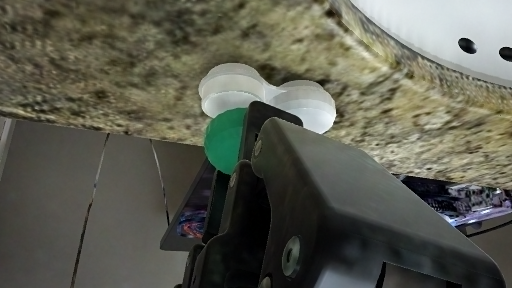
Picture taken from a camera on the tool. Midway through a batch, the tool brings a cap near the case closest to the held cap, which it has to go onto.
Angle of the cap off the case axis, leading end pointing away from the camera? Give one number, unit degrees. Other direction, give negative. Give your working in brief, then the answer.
If it were straight, the cap would be seen about 63° from end-on
It's seen about 45° from end-on
Its back end leans 63 - 45 = 18° nearer to the camera, so its leading end points further from the camera
Answer: +18
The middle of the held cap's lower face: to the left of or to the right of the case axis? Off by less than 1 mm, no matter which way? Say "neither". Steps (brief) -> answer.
Leading end at [244, 137], case at [233, 107]
Gap along the axis ≈ 15.7 mm
Pushed straight on, it lands at [244, 103]
Its miss has a component of 10.8 px to the right
Scale that way ≈ 2.38 px/mm
Offset = 10.8 / 2.38 = 4.5 mm
Answer: right
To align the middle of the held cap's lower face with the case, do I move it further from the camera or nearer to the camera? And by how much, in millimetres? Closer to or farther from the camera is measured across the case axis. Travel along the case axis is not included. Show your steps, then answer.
Leading end at [244, 137], case at [233, 107]
Gap along the axis ≈ 15.7 mm
Pushed straight on, it lands at [244, 103]
Its miss has a component of 3.9 px nearer to the camera
Scale that way ≈ 1.23 px/mm
Offset = 3.9 / 1.23 = 3.2 mm
Answer: 3.2 mm further
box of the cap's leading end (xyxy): [204, 106, 284, 163]
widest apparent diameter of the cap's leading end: 80 px
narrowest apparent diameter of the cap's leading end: 57 px
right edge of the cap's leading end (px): [284, 136]
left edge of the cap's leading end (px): [204, 137]
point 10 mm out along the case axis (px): [233, 128]
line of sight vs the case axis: 59°
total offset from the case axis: 5.5 mm
